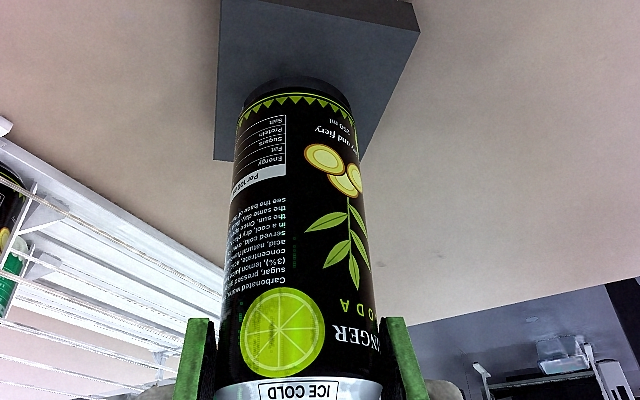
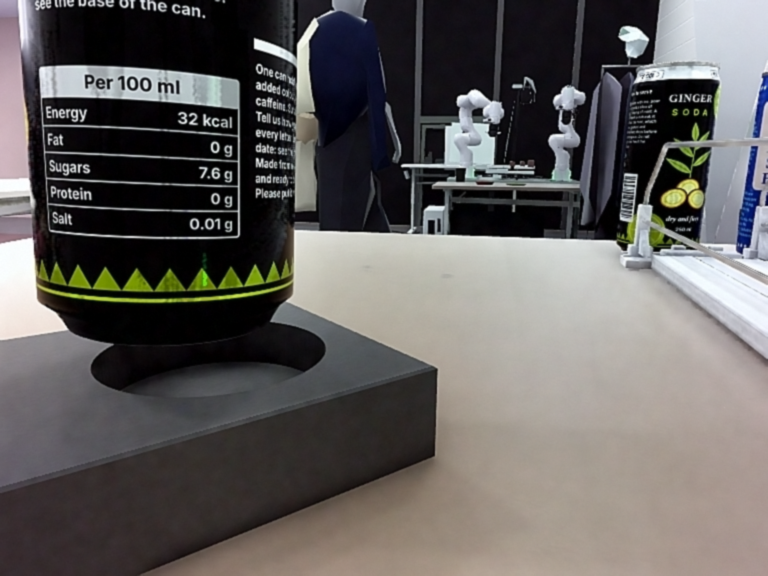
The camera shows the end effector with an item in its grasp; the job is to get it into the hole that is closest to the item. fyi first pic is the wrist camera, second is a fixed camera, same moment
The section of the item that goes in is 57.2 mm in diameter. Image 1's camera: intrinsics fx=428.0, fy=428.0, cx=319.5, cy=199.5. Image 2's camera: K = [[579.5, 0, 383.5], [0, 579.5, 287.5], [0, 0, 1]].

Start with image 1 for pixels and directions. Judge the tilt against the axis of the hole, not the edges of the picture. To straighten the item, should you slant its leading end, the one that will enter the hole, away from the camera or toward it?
away

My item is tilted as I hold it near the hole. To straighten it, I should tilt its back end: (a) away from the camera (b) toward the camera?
b

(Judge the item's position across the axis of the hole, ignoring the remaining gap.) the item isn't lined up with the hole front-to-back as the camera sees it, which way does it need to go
back, away from the camera

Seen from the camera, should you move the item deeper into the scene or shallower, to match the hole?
Deeper
